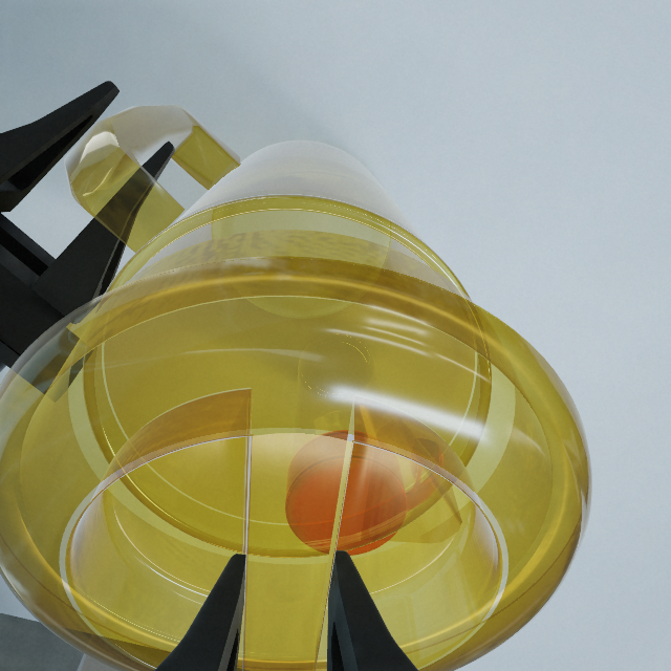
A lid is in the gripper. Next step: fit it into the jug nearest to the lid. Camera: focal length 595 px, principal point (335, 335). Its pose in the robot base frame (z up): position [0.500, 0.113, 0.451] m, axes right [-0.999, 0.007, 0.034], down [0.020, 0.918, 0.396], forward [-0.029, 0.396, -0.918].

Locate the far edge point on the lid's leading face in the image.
(286, 564)
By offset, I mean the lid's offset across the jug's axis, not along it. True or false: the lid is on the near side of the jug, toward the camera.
True
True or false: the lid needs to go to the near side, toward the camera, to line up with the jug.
False
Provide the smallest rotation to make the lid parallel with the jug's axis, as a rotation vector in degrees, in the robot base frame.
[11, -1, 0]
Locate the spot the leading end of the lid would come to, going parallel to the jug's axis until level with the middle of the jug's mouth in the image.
(298, 375)
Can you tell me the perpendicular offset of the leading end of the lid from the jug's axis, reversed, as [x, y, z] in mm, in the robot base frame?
[3.3, 11.2, 0.0]
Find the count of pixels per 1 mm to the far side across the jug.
2.4
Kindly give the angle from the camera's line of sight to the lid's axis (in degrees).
44 degrees
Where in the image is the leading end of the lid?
(295, 431)
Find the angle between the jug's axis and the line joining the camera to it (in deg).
30 degrees
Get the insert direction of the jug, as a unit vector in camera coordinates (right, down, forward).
[-0.03, -0.40, 0.92]
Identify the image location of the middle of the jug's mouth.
(290, 403)
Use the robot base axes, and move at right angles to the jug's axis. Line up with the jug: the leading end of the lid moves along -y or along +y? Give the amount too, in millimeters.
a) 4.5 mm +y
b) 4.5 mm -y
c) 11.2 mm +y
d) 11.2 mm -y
c
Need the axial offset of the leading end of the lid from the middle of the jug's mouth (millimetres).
37.0 mm
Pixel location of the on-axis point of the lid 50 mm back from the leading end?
(288, 580)
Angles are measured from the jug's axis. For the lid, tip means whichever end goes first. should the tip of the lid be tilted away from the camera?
yes
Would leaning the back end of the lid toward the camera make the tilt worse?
No
